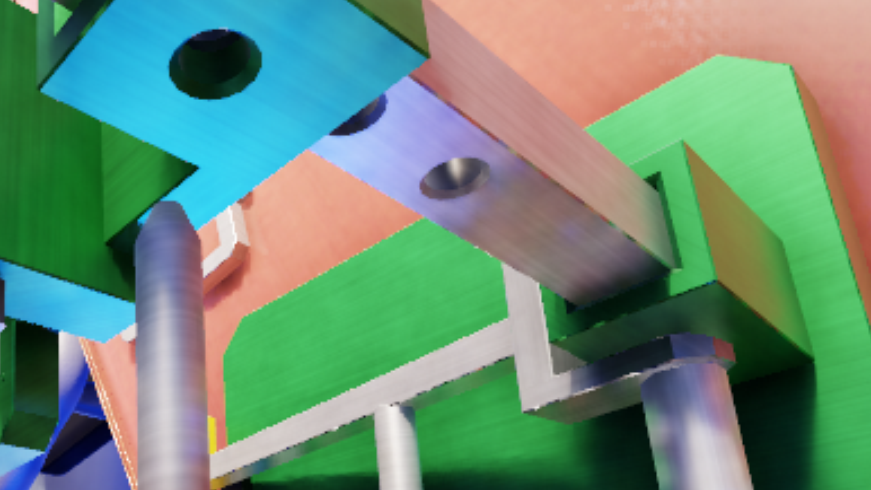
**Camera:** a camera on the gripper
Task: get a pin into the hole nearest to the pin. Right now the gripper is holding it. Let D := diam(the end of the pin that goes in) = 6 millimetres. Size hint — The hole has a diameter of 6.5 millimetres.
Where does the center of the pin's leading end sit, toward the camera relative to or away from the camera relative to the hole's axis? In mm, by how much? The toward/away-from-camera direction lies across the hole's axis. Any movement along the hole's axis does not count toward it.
Away, 2.5 mm
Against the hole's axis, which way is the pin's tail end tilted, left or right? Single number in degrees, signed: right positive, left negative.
-1
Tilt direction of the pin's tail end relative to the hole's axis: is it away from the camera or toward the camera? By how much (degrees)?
Toward, 1 deg
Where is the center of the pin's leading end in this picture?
[167, 207]
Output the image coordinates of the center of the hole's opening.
[214, 64]
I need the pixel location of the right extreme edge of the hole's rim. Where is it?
[252, 60]
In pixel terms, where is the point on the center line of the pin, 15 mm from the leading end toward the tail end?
[170, 358]
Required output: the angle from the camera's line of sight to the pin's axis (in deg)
55 deg
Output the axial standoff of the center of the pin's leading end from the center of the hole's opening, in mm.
12.8 mm
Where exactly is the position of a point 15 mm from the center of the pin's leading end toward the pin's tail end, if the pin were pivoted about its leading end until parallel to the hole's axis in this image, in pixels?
[175, 358]
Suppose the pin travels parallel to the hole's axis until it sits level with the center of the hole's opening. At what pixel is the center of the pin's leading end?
[161, 90]
